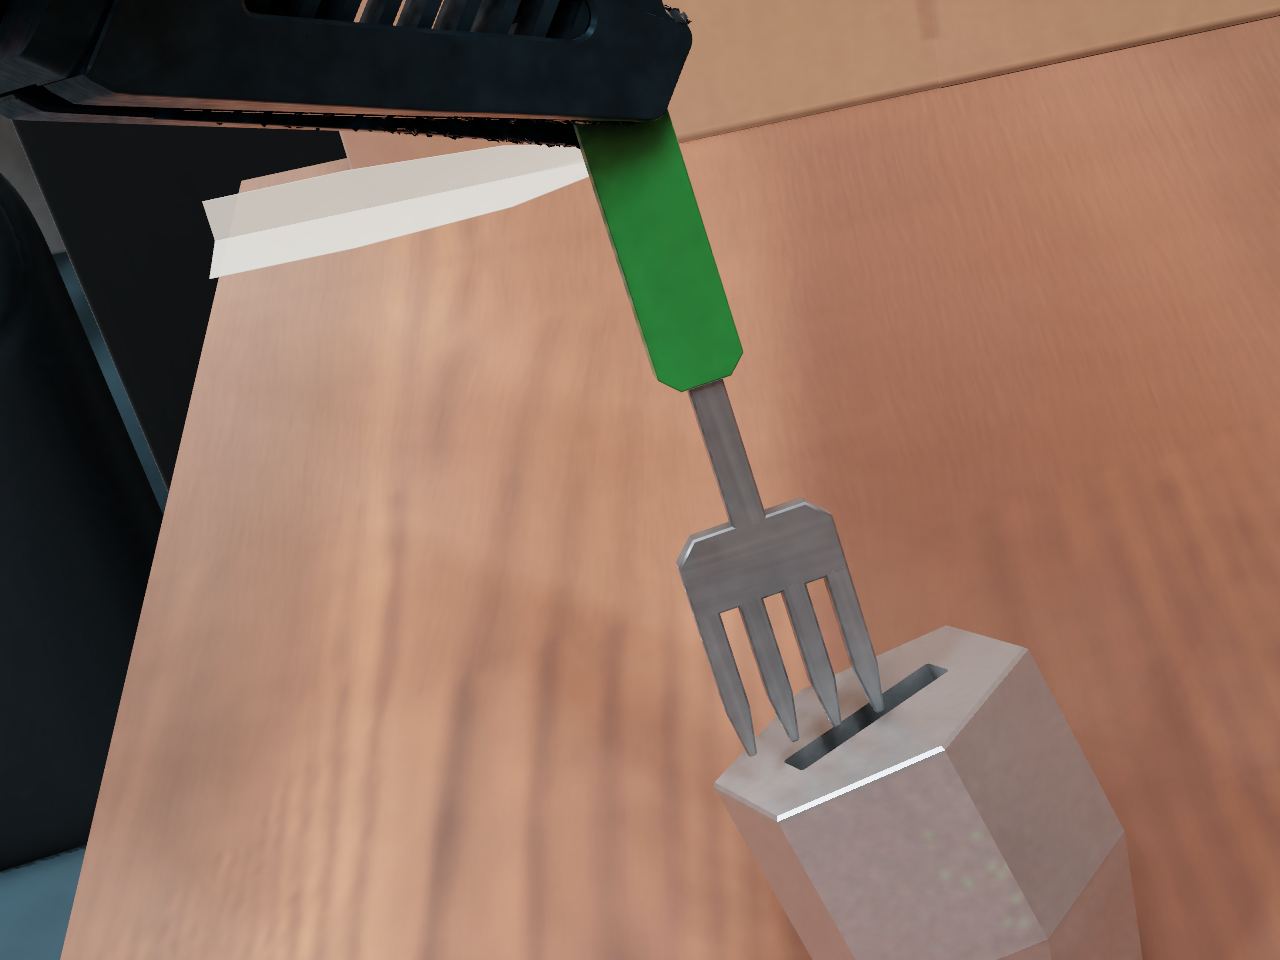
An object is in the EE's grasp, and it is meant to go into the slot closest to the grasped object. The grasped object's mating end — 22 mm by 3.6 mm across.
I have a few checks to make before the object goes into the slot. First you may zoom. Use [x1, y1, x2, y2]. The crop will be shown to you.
[420, 130, 1170, 880]
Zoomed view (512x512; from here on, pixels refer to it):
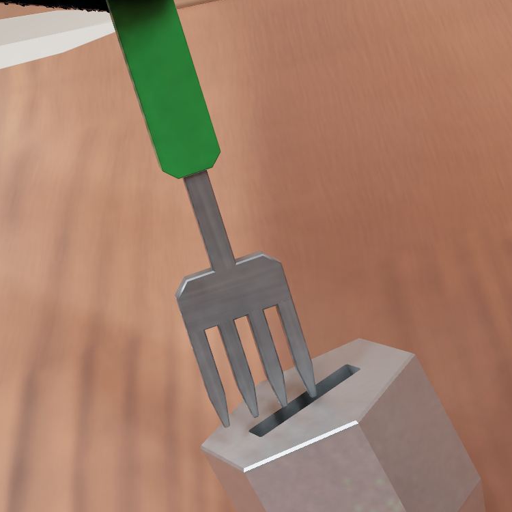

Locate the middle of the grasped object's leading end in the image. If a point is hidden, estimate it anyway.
(269, 410)

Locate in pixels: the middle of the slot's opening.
(304, 399)

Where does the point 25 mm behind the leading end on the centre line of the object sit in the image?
(233, 297)

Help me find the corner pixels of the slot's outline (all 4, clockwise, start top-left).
(247, 431), (346, 363), (361, 368), (260, 437)

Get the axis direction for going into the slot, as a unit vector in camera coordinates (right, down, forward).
[0.48, 0.85, 0.22]

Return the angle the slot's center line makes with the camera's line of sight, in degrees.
70

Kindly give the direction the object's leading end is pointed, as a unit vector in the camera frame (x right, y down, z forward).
[0.30, 0.92, 0.24]

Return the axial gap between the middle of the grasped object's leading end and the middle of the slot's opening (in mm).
3

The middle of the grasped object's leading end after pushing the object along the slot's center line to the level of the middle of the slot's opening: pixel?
(275, 421)

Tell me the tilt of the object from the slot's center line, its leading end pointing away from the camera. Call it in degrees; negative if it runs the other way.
1

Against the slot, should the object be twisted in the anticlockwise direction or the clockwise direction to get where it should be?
anticlockwise

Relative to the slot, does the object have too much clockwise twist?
Yes.

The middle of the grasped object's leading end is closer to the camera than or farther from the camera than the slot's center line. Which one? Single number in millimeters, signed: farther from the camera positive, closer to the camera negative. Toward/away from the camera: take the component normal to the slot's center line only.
-3

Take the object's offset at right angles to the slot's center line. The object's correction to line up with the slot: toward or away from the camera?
Away
